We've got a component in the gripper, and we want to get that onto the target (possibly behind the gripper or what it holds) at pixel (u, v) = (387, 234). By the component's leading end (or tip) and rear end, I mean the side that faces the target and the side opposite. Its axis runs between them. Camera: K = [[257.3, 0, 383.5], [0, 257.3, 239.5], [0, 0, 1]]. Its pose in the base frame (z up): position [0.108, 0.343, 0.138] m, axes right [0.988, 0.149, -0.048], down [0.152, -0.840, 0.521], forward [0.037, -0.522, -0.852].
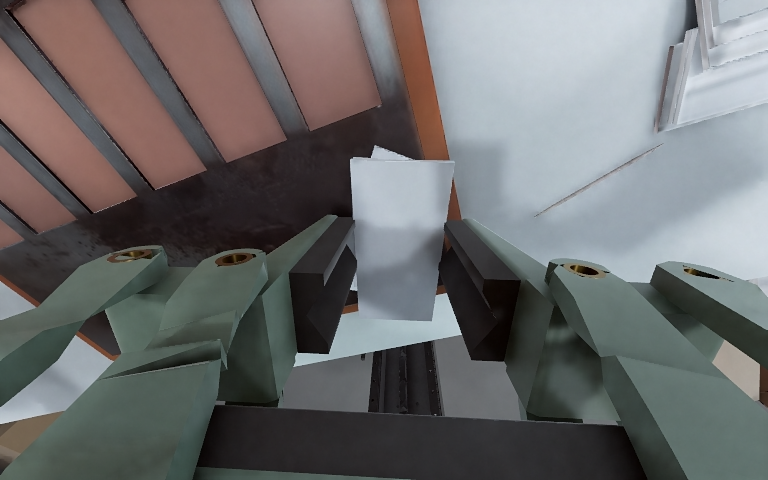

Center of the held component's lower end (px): (398, 252)
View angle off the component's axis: 33°
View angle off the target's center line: 30°
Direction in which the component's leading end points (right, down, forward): [0.04, -0.50, 0.86]
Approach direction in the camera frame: [0.05, -0.52, 0.85]
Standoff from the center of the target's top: 25.8 mm
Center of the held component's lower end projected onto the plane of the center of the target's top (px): (398, 223)
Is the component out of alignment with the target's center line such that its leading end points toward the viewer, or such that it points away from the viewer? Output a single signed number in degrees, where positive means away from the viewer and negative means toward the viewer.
1
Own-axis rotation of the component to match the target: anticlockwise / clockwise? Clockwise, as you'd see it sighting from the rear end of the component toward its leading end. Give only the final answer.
Clockwise
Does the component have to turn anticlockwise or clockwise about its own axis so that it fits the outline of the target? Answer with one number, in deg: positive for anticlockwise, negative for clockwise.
-3
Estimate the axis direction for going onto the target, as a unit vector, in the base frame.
[0.00, 0.00, -1.00]
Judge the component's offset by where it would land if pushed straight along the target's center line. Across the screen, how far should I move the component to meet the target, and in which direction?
5.2 mm to the left
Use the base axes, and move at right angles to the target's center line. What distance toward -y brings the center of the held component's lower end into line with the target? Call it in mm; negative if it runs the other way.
7.6
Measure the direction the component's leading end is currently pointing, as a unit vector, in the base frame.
[0.00, -0.02, -1.00]
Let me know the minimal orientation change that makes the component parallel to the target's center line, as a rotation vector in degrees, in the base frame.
[1, 0, 0]
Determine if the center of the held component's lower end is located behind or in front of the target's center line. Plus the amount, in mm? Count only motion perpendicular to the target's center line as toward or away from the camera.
6.9 mm in front
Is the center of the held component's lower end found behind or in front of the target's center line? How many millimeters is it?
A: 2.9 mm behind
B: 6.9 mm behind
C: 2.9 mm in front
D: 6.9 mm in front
D
